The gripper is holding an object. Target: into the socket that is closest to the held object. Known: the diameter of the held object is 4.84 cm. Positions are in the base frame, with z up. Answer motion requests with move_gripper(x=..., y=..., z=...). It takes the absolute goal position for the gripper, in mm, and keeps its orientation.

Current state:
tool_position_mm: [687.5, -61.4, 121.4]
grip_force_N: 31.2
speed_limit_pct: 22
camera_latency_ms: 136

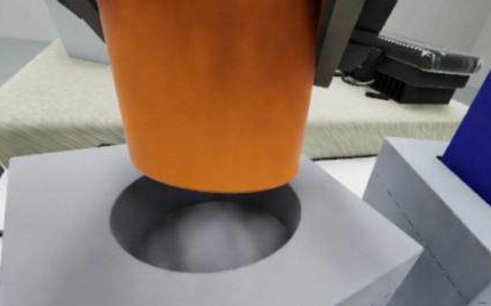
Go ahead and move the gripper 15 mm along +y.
move_gripper(x=687.5, y=-46.4, z=121.4)
